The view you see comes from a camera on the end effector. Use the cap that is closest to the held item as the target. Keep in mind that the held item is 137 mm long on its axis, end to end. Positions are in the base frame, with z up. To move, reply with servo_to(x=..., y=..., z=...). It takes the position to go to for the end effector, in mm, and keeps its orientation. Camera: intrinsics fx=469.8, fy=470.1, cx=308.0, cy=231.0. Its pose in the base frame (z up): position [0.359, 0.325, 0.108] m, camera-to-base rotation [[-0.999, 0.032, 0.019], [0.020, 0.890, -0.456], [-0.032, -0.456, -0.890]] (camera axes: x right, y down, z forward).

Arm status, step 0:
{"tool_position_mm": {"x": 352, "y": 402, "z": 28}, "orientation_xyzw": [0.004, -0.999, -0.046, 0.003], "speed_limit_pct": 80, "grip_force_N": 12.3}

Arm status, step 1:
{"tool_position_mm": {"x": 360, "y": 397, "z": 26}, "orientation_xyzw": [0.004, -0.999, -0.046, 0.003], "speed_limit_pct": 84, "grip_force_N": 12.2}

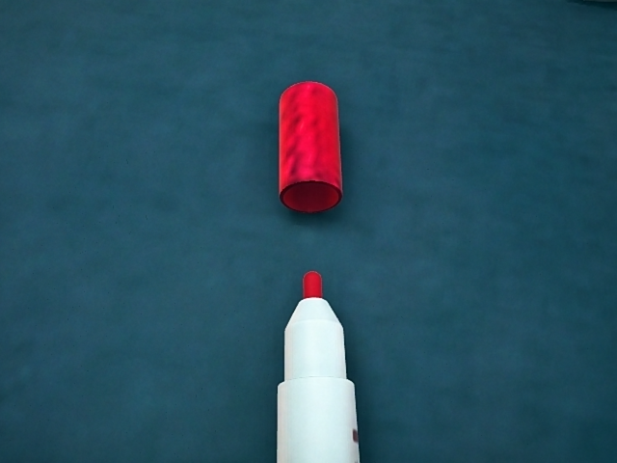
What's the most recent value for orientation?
[0.004, -0.999, -0.046, 0.003]
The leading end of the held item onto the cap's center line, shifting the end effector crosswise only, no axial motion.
servo_to(x=360, y=397, z=22)
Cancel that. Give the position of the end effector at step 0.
{"x": 352, "y": 402, "z": 28}
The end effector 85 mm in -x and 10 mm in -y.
servo_to(x=275, y=387, z=26)
